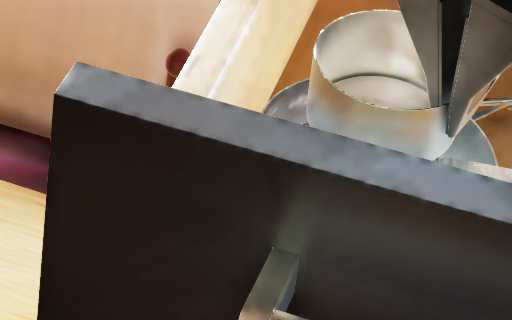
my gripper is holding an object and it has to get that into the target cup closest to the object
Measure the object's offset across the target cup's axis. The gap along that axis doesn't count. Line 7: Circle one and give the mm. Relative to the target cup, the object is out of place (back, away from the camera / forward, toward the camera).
Back, away from the camera, 7.6 mm
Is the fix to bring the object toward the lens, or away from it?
Toward the lens, 7.6 mm.
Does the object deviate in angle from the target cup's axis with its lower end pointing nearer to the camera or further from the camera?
further
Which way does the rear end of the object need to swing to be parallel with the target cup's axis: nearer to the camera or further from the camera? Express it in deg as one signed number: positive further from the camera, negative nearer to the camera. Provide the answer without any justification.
4.5
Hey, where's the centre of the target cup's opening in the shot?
(377, 147)
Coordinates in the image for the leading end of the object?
(380, 121)
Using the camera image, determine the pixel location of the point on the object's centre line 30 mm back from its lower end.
(393, 56)
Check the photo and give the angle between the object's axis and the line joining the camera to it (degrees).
49.1°
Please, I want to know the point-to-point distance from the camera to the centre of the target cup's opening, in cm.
64.3 cm
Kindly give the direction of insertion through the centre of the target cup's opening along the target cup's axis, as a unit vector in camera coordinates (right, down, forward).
[-0.13, 0.77, 0.62]
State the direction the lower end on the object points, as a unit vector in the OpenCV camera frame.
[-0.10, 0.73, 0.68]
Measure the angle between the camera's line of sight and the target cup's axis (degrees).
52.8°
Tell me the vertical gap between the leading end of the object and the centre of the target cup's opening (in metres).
0.0059 m
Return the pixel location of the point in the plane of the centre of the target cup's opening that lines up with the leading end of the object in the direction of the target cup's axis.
(377, 134)
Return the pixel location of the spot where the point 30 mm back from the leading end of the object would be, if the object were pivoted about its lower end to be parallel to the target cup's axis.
(395, 52)
